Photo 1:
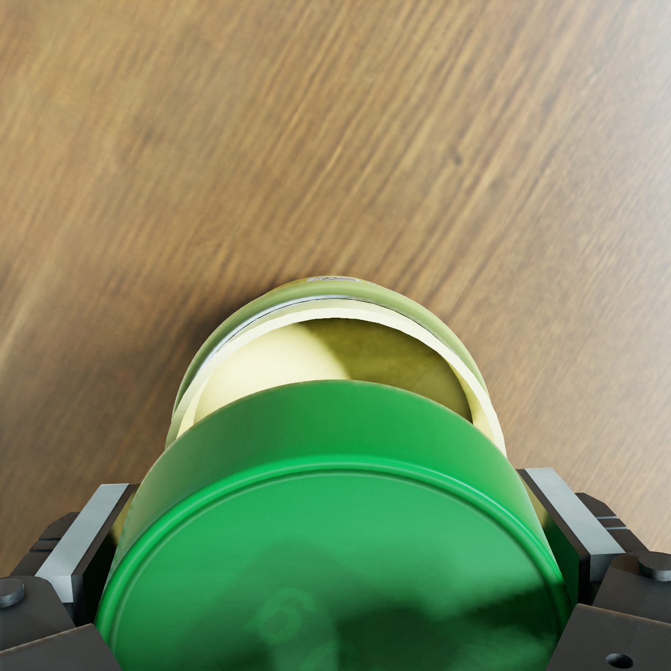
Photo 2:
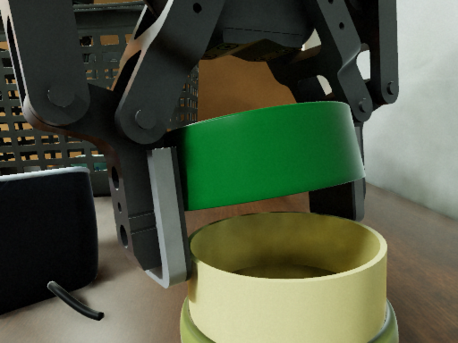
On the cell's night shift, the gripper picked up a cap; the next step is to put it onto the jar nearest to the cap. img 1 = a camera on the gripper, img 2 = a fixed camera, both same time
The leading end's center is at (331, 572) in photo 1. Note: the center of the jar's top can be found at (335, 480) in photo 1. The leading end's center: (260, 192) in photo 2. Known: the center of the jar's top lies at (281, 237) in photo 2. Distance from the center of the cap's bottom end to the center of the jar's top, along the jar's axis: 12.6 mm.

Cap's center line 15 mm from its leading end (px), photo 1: (334, 635)
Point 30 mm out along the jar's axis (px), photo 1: (339, 544)
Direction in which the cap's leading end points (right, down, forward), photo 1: [-0.03, -0.33, 0.94]
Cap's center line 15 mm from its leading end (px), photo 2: (252, 149)
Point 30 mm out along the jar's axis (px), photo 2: (278, 143)
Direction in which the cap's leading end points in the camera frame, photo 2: [0.18, 0.98, -0.02]
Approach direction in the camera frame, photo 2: [0.05, 0.99, 0.15]
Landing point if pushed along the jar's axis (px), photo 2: (261, 228)
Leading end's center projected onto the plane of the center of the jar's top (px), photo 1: (330, 543)
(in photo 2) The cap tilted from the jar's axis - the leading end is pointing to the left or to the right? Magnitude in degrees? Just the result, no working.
8° right
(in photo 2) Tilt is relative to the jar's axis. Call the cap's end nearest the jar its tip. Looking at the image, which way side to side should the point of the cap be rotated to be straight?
Left
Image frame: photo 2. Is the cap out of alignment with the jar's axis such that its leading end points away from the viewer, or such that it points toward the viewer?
Toward
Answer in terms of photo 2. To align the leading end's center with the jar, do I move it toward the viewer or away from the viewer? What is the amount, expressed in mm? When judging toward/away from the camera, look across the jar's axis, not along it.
9.7 mm toward
